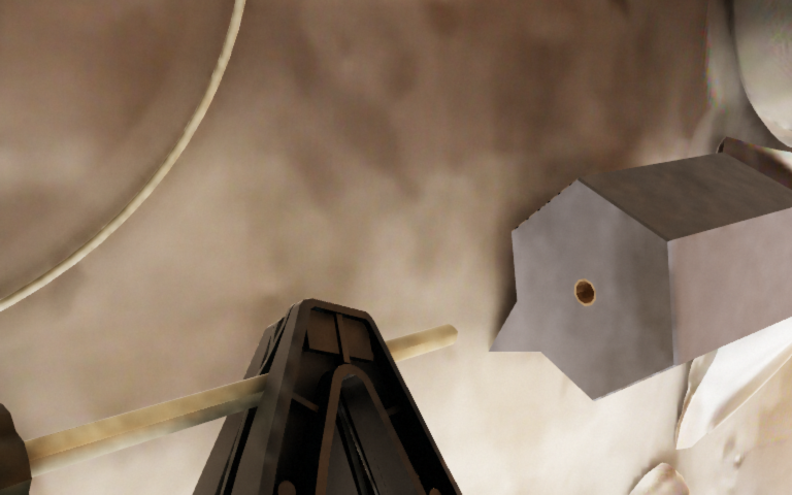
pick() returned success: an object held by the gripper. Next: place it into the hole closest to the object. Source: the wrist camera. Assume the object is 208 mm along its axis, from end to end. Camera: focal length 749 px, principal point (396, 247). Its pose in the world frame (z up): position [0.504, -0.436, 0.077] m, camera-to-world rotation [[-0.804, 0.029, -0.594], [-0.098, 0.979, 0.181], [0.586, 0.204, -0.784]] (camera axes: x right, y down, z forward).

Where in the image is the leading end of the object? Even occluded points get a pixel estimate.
(458, 331)
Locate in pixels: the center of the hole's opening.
(584, 292)
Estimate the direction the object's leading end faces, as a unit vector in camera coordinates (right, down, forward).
[0.65, -0.09, 0.75]
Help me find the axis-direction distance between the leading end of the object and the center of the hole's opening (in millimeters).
30.6 mm
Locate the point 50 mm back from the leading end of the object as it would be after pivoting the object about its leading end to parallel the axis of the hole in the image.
(197, 410)
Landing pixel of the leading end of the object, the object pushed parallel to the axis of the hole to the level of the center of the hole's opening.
(570, 297)
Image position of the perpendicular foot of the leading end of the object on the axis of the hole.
(471, 327)
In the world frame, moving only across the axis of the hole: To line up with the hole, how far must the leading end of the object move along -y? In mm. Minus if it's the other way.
+1.9
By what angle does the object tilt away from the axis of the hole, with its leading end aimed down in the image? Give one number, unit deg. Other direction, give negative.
0
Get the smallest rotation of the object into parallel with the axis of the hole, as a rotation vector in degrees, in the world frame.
[-2, 13, 7]
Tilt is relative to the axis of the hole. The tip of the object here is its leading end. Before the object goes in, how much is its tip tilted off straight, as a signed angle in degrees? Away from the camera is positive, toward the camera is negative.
+15°
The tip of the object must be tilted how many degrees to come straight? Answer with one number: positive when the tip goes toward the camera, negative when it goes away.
+15°
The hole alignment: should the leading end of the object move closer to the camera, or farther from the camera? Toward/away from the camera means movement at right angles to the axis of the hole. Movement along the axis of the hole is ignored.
closer
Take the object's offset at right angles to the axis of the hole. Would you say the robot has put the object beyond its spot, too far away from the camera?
Yes
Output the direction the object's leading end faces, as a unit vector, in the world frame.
[-0.97, -0.02, -0.22]
